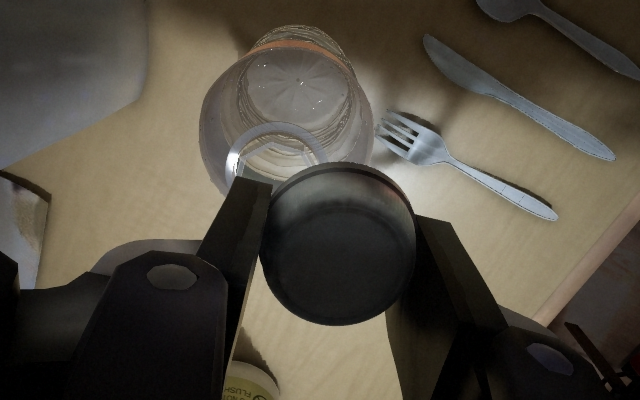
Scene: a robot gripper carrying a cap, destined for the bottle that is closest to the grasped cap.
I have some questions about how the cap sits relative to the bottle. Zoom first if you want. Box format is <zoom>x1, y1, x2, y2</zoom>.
<zoom>150, 20, 520, 390</zoom>
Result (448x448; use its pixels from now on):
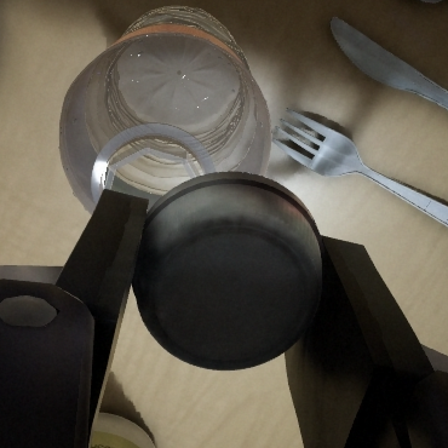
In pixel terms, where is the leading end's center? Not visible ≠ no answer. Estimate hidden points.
[226, 260]
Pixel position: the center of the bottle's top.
[152, 198]
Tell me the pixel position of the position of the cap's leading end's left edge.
[130, 255]
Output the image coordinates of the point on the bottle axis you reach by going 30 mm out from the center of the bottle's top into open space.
[141, 255]
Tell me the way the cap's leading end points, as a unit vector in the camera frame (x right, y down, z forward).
[0.00, -0.40, 0.91]
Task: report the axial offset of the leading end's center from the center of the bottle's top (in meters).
0.0460 m
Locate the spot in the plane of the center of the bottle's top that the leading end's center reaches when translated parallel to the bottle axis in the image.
[216, 170]
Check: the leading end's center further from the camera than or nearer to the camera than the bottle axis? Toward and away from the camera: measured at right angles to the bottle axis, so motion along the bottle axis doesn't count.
nearer
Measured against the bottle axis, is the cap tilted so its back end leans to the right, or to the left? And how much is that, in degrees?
left, 1°
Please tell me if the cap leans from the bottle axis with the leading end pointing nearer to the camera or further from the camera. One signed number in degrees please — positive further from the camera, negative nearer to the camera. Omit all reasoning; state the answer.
-1
